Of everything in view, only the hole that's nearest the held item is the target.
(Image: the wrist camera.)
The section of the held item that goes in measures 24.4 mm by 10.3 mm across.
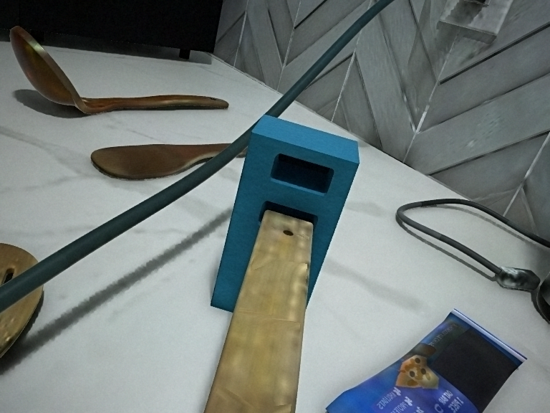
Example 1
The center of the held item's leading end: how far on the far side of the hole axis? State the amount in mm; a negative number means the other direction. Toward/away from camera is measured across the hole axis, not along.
-2
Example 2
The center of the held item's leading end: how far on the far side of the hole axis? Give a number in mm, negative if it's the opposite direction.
-2
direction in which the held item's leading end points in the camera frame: [0.12, -0.40, 0.91]
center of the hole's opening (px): [287, 220]
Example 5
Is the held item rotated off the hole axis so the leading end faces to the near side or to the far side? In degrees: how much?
2° to the far side
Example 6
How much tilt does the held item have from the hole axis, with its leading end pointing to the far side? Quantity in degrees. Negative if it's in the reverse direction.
2
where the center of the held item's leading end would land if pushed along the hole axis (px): [288, 217]
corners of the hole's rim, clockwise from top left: [263, 199], [319, 216], [310, 241], [256, 224]
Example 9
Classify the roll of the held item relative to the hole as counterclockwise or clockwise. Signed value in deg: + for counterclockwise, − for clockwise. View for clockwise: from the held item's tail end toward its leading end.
0
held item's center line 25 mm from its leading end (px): [281, 248]
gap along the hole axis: 7 mm
